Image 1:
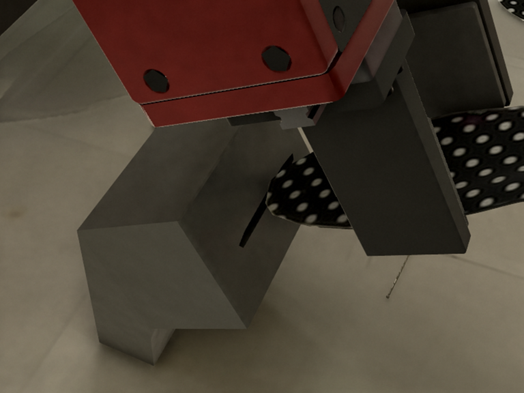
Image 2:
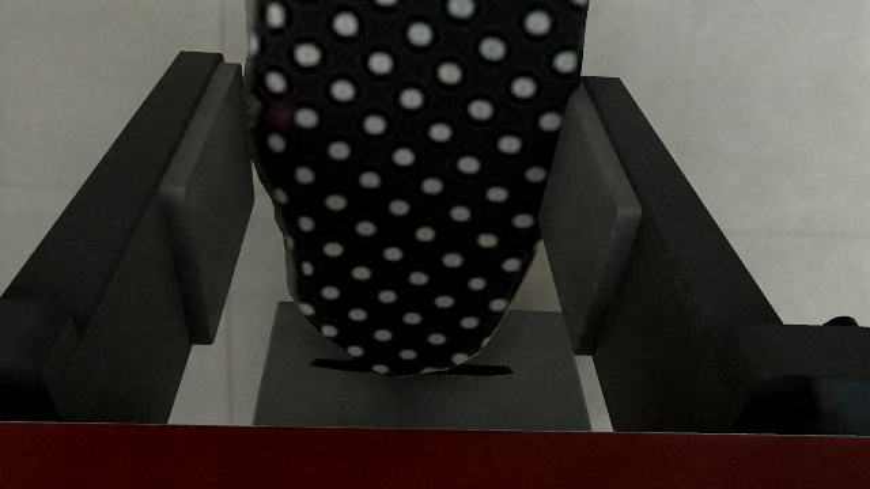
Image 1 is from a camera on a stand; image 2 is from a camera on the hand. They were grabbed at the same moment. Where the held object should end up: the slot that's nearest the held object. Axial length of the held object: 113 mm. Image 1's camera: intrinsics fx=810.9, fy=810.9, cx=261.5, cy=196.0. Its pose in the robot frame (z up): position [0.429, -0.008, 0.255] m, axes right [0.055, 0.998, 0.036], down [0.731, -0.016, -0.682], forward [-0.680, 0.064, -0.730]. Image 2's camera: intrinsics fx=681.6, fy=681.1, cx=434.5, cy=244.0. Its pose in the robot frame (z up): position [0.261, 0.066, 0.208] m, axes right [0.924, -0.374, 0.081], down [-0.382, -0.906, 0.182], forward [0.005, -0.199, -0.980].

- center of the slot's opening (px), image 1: (267, 197)
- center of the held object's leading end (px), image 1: (269, 185)
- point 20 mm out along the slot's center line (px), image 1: (320, 192)
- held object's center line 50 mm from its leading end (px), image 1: (409, 169)
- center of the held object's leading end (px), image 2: (400, 375)
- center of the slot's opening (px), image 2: (412, 367)
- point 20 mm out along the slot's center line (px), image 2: (417, 306)
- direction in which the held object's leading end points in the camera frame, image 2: [-0.07, 0.77, 0.64]
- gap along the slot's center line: 0.7 mm
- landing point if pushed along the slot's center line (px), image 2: (400, 377)
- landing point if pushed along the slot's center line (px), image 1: (267, 186)
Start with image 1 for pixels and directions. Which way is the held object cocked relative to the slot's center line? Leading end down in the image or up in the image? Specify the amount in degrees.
0 degrees
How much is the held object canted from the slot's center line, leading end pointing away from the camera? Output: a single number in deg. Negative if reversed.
-1
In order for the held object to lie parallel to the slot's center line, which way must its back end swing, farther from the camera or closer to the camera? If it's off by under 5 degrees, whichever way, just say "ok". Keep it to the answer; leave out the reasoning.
ok
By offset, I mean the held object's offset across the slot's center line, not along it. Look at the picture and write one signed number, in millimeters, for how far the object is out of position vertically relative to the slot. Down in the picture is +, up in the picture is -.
-3.9 mm
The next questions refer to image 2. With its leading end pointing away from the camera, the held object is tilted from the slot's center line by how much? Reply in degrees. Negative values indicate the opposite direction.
0
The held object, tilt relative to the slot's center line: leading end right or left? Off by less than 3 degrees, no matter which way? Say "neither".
neither
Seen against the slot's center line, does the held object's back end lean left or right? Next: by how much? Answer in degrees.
left, 1 degree
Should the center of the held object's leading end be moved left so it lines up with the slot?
no
